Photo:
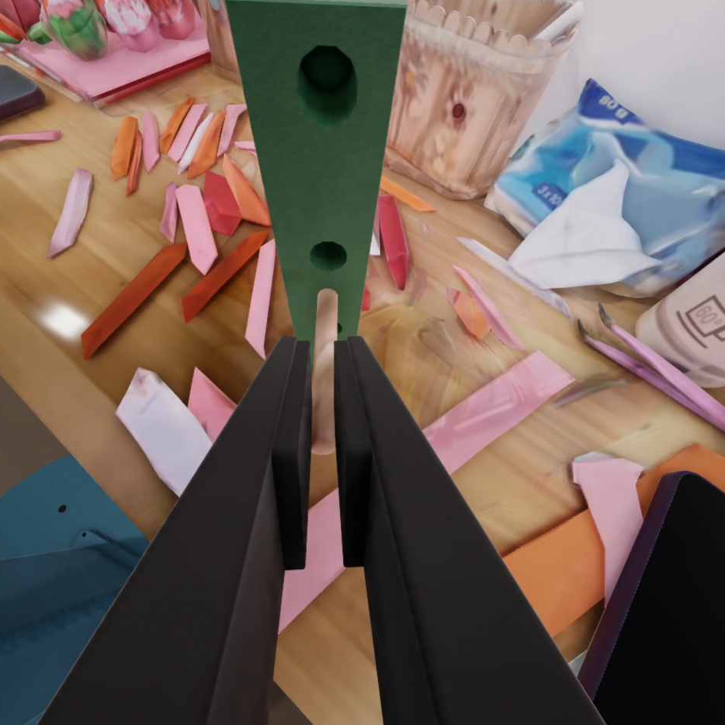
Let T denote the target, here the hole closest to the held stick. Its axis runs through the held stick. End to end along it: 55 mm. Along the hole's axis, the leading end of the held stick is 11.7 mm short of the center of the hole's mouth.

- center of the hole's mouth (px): [328, 257]
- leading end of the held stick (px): [327, 295]
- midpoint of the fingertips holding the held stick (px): [322, 381]
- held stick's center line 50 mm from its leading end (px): [322, 432]
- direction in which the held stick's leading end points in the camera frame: [0.00, -0.85, 0.53]
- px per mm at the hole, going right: 2.9
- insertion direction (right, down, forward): [-0.01, -0.92, 0.40]
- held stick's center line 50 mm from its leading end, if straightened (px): [326, 440]
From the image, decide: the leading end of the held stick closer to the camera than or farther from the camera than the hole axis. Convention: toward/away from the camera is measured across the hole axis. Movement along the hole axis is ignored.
farther
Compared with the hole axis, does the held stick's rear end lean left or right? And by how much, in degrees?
left, 1°
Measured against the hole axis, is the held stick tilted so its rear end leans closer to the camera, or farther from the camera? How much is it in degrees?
closer, 8°
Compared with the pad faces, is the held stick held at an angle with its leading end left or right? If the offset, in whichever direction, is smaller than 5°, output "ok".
ok
